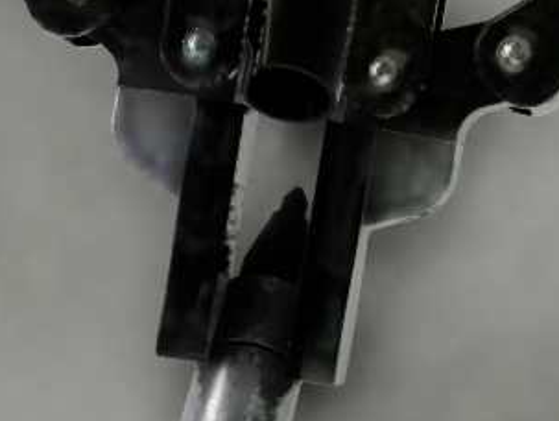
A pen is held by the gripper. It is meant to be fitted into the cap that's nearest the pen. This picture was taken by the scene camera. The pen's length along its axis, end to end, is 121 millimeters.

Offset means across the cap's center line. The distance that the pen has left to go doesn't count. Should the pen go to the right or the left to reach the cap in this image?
The left
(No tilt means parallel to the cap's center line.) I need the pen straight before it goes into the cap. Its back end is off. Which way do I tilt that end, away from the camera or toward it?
Away from the camera.
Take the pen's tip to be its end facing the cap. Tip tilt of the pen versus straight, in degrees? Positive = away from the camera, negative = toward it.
+8°
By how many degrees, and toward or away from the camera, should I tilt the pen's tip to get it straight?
8 degrees, toward the camera.
